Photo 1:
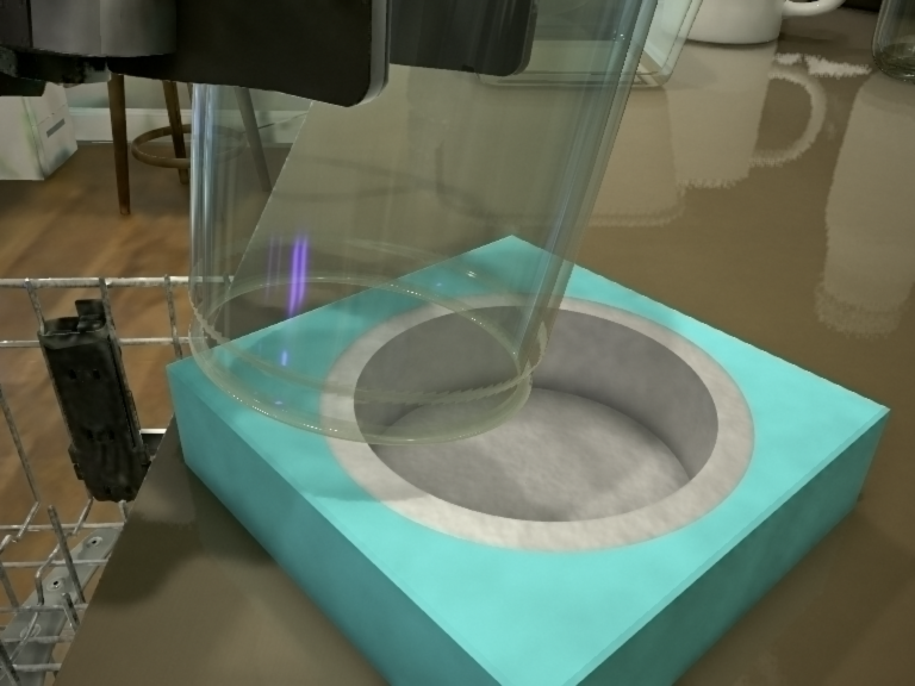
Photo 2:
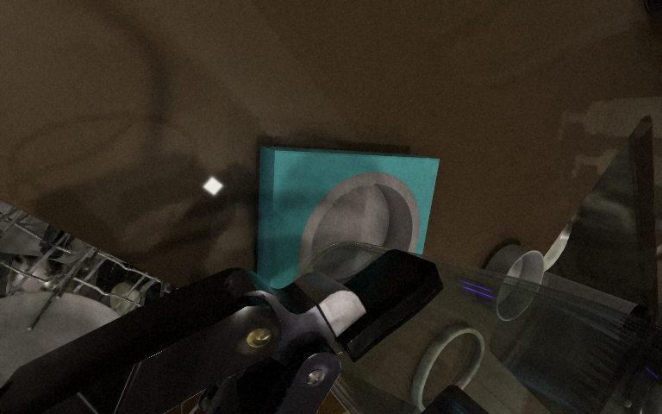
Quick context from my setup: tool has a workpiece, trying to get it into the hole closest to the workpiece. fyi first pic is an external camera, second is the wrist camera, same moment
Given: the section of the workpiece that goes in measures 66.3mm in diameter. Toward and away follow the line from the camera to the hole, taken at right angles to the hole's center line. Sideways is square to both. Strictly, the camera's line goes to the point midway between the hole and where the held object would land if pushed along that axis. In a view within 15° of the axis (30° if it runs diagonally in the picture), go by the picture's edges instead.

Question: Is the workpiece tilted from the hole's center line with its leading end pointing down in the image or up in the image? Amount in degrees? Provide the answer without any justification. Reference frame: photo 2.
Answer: 11 deg down
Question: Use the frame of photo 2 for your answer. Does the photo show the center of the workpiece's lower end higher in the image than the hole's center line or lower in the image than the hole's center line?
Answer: Lower
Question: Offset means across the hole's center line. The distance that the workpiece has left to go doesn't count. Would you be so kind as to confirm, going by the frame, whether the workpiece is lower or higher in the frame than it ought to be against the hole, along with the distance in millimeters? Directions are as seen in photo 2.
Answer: Lower, 33 mm
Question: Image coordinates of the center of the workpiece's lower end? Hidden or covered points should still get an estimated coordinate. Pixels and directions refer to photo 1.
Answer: [365, 350]
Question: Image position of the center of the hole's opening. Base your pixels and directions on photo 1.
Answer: [533, 393]
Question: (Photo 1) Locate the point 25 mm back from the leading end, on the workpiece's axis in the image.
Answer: [387, 227]
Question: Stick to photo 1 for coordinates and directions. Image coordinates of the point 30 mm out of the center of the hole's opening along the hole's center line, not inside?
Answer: [545, 257]
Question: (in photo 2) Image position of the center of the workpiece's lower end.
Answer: [340, 298]
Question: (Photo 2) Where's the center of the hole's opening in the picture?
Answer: [366, 243]
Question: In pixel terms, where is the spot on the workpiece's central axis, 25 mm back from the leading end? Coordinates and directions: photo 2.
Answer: [369, 316]
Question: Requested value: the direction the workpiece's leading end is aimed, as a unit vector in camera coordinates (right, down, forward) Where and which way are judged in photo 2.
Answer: [-0.52, -0.06, 0.85]
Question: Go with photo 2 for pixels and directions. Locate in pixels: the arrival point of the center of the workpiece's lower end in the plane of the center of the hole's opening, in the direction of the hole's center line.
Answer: [331, 288]
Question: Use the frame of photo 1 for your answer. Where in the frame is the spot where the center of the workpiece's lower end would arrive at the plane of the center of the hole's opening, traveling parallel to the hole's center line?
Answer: [367, 396]
